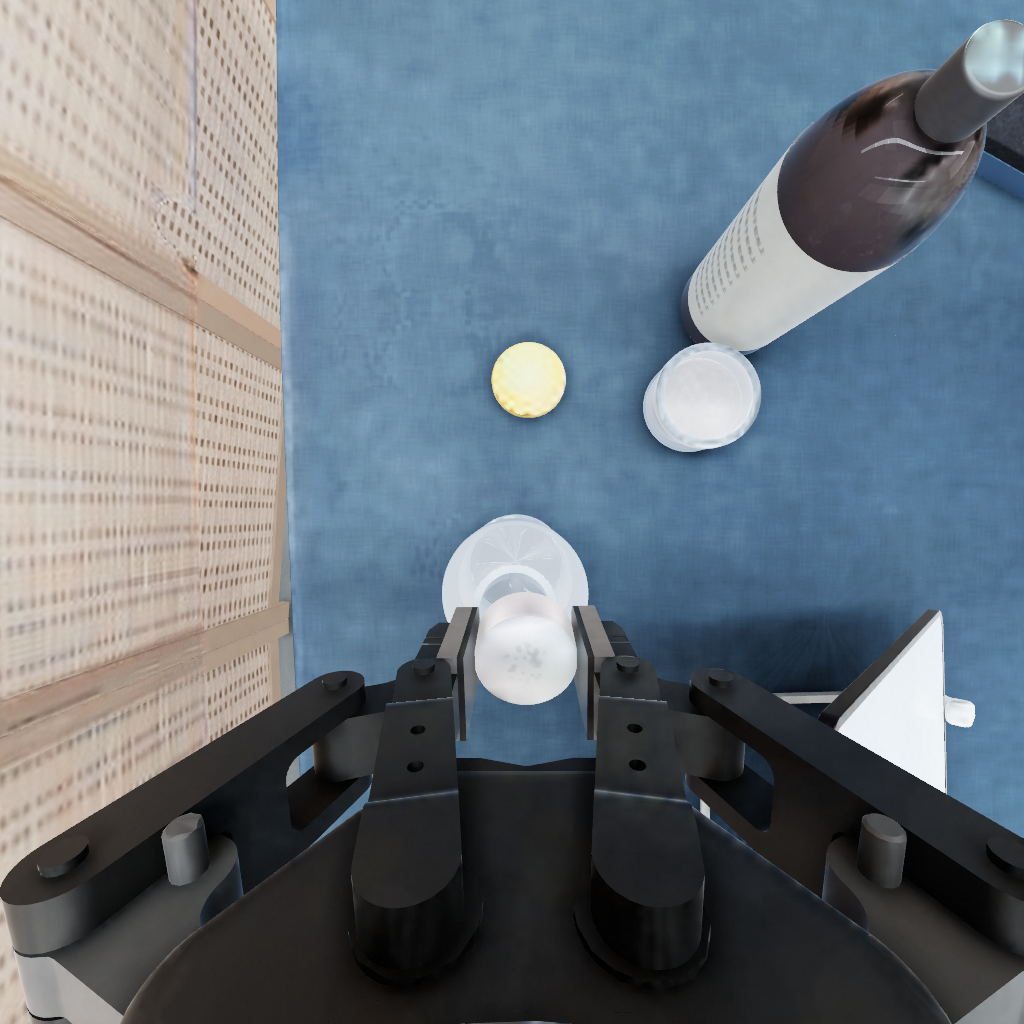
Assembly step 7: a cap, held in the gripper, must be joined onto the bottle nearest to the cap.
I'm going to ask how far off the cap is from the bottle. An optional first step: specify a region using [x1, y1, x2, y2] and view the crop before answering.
[410, 500, 620, 710]
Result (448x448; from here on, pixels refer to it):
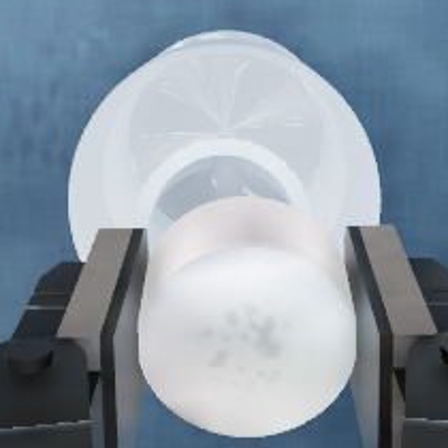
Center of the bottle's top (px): [223, 227]
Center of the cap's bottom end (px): [245, 288]
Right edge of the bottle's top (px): [313, 227]
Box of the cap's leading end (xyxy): [144, 195, 347, 376]
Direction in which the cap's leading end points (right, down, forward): [0.01, -0.28, 0.96]
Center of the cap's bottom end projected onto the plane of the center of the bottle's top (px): [243, 247]
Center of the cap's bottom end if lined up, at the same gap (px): [221, 265]
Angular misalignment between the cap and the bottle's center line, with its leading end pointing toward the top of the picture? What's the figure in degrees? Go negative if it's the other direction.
15.1
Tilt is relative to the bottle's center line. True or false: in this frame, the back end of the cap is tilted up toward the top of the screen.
False
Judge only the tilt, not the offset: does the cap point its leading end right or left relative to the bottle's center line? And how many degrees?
0.1° right
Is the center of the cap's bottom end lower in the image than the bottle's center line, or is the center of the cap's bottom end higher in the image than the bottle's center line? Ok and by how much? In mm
3 mm lower
